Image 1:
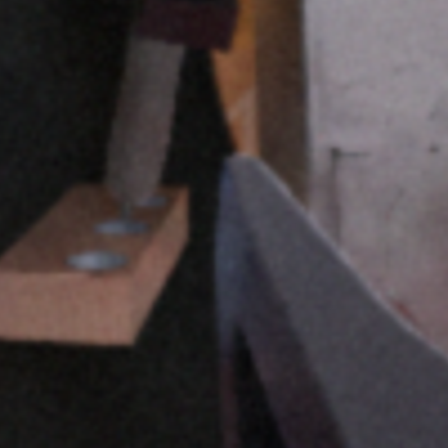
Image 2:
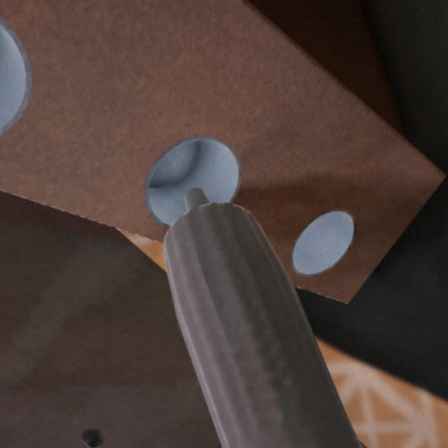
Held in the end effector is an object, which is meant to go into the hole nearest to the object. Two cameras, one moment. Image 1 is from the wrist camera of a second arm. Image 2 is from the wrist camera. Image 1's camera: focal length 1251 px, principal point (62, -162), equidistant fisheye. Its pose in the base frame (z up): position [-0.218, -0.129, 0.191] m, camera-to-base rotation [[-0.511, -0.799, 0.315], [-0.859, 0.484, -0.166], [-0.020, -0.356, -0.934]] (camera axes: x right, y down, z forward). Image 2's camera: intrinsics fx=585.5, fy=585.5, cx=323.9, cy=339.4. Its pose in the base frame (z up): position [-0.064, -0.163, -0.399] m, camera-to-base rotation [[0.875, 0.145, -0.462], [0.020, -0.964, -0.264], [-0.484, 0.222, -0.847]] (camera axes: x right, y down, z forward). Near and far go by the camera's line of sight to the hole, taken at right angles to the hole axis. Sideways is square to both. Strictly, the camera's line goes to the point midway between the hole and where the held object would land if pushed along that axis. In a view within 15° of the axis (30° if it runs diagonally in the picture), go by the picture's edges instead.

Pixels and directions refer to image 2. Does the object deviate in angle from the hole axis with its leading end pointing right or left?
Right
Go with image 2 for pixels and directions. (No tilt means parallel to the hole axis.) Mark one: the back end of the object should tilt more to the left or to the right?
right
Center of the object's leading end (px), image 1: (124, 220)
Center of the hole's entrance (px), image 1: (121, 227)
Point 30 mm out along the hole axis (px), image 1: (120, 178)
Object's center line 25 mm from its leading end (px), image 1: (131, 181)
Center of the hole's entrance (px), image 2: (195, 185)
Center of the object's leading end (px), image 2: (195, 196)
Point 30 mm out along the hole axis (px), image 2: (241, 236)
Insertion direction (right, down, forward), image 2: [-0.58, -0.64, 0.51]
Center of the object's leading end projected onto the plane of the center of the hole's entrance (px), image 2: (188, 188)
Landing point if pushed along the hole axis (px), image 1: (124, 228)
